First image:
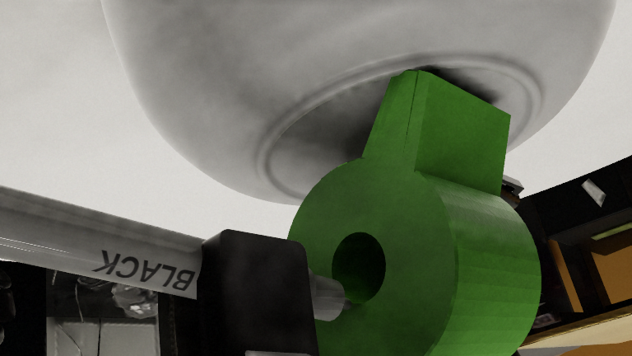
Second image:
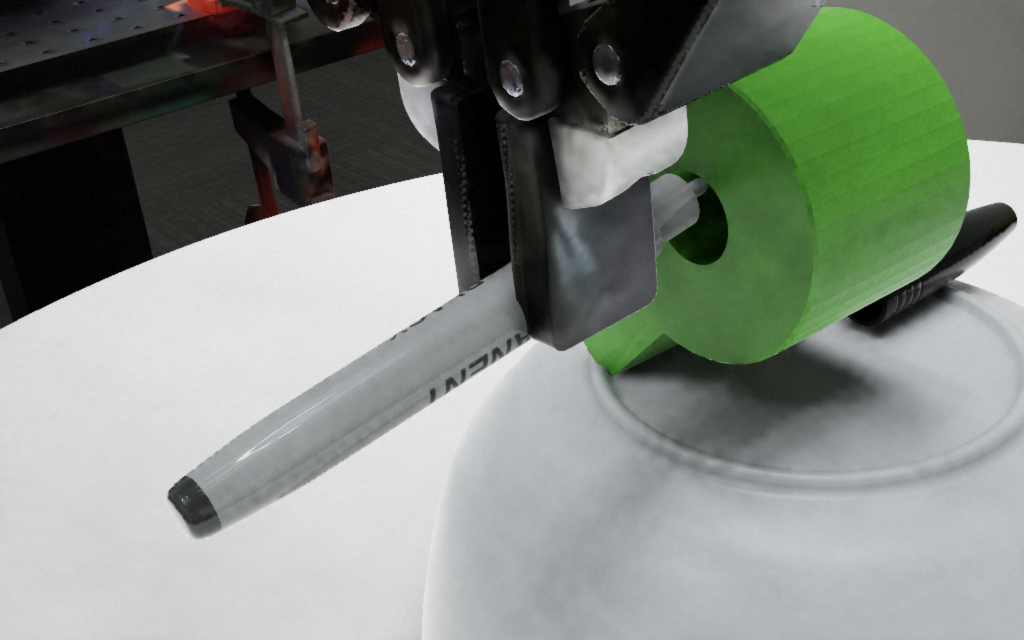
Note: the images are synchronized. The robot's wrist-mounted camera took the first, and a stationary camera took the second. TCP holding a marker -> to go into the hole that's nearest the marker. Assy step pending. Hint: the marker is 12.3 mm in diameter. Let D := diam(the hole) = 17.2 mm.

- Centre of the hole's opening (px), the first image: [357, 267]
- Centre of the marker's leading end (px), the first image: [350, 304]
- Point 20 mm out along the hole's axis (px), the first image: [298, 260]
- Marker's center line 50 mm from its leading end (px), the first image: [165, 260]
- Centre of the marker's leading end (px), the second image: [705, 182]
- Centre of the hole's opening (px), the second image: [691, 218]
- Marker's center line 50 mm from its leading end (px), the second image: [479, 326]
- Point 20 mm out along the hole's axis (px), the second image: [605, 255]
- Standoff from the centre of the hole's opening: 0.8 mm
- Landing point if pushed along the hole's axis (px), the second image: [708, 180]
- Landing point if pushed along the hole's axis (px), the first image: [352, 305]

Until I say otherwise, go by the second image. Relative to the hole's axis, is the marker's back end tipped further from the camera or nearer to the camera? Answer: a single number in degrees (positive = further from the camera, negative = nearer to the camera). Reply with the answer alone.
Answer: 3

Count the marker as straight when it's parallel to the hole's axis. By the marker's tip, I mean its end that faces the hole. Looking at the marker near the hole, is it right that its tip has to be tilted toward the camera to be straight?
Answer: No

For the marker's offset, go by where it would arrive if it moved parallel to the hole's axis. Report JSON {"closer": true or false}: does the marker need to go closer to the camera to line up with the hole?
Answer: {"closer": false}

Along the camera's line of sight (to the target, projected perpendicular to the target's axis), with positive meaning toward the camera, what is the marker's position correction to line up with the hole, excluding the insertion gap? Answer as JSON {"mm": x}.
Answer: {"mm": -7.7}

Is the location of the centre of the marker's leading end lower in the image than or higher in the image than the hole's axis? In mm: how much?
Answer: Higher, 4.7 mm

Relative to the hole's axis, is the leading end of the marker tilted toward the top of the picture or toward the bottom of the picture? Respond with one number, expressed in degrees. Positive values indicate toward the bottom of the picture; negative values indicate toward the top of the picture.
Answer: -8
